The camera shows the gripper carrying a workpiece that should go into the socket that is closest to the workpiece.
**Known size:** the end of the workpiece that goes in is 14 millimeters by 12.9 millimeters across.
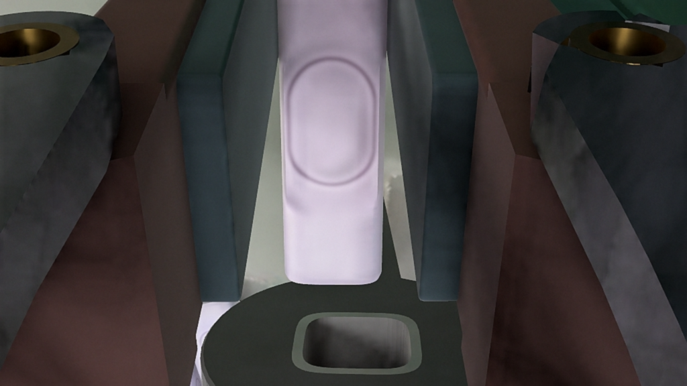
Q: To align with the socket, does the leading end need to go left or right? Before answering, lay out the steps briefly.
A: Leading end at x=333, y=267, socket at x=357, y=341
Gap along the axis ≈ 15.0 mm
Pushed straight in, it lands at x=333, y=355
Its miss has a component of 23.2 px left
Scale that way ≈ 6.39 px/mm
Offset = 23.2 / 6.39 = 3.6 mm
=> Right
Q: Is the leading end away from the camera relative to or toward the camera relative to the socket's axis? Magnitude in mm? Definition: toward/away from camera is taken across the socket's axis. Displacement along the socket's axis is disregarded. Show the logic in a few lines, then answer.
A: Leading end at x=333, y=267, socket at x=357, y=341
Gap along the axis ≈ 15.0 mm
Pushed straight in, it lands at x=333, y=355
Its miss has a component of 14.3 px toward the camera
Scale that way ≈ 3.37 px/mm
Offset = 14.3 / 3.37 = 4.2 mm
=> Toward, 4.2 mm
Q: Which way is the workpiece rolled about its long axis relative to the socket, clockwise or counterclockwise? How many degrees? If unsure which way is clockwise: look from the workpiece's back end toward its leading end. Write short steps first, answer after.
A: Across its leading end, its midline runs from x=286, y=267 to x=381, y=268
Matched to the socket, that would run from x=286, y=266 to x=381, y=268
So it's rolled about 1° counterclockwise
=> Counterclockwise, 1 degree
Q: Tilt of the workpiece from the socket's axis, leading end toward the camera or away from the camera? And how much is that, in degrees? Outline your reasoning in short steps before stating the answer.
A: If it were straight, the workpiece would be seen about 64° from end-on
It's seen about 62° from end-on
Its back end leans 64 - 62 = 2° toward the camera, so its leading end points away from the camera
=> Away, 2 degrees
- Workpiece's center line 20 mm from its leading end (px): x=333, y=139
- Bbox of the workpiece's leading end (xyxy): [285, 247, 381, 288]
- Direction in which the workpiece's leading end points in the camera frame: [0.00, 0.92, 0.38]
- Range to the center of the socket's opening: 13.3 cm
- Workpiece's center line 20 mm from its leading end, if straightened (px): x=333, y=137
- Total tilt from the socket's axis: 2 degrees
